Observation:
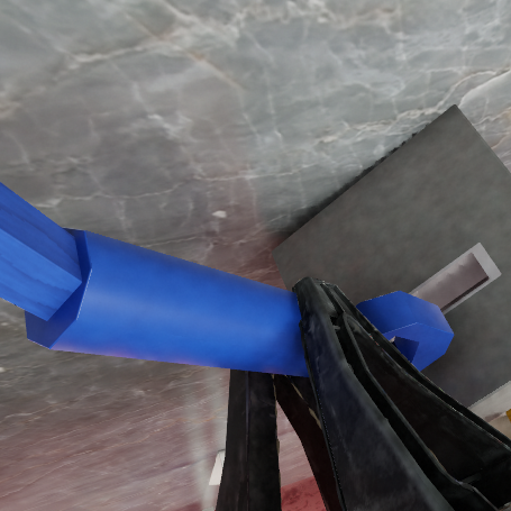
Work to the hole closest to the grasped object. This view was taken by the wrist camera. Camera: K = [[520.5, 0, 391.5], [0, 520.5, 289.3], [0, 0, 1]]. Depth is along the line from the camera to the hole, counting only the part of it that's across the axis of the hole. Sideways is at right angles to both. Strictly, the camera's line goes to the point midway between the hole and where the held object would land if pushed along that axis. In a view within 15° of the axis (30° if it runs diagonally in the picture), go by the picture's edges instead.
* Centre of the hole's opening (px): [432, 299]
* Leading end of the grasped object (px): [411, 357]
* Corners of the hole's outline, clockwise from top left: [379, 317], [471, 251], [489, 278], [394, 345]
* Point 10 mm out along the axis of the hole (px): [421, 291]
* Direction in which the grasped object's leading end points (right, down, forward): [0.53, 0.21, 0.82]
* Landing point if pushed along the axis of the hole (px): [418, 360]
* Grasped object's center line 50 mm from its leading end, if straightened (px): [333, 325]

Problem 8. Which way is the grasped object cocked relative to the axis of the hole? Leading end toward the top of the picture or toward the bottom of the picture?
Up

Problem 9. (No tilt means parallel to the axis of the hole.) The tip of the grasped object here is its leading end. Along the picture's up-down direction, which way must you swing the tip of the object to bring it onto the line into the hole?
Downward

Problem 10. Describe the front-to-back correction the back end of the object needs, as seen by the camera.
Leaning toward the camera

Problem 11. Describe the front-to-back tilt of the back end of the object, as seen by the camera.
Leaning away from the camera
